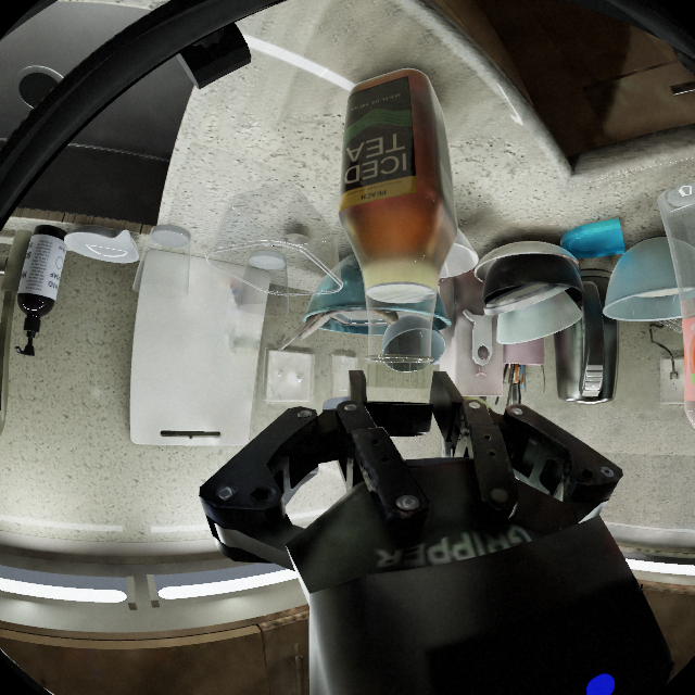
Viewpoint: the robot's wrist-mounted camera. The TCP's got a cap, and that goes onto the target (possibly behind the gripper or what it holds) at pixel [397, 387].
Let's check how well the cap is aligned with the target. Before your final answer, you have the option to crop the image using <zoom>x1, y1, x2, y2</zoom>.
<zoom>320, 320, 460, 460</zoom>
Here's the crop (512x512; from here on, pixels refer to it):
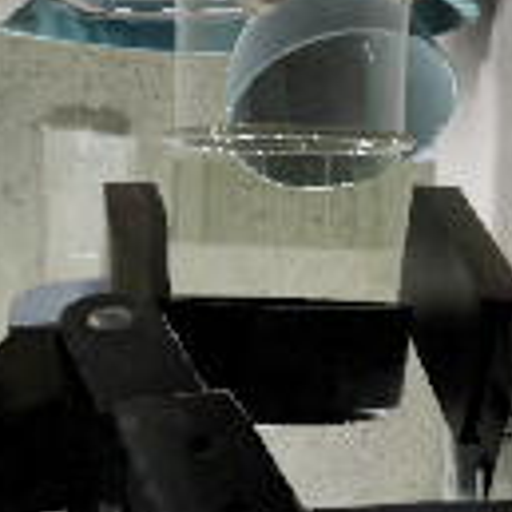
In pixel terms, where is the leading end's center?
(278,300)
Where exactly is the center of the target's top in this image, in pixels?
(282,247)
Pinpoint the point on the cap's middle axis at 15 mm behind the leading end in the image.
(273,402)
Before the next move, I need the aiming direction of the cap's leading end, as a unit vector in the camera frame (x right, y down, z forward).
[0.05, -0.99, 0.13]
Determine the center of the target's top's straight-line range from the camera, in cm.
17.4 cm
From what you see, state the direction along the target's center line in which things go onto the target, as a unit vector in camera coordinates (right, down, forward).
[0.04, -0.99, 0.10]
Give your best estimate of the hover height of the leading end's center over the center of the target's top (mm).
8 mm
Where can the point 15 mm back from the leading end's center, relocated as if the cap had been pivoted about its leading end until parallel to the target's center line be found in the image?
(273,402)
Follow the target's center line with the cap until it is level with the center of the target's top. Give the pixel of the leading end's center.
(280,247)
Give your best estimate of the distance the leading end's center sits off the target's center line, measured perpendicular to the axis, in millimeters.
2 mm
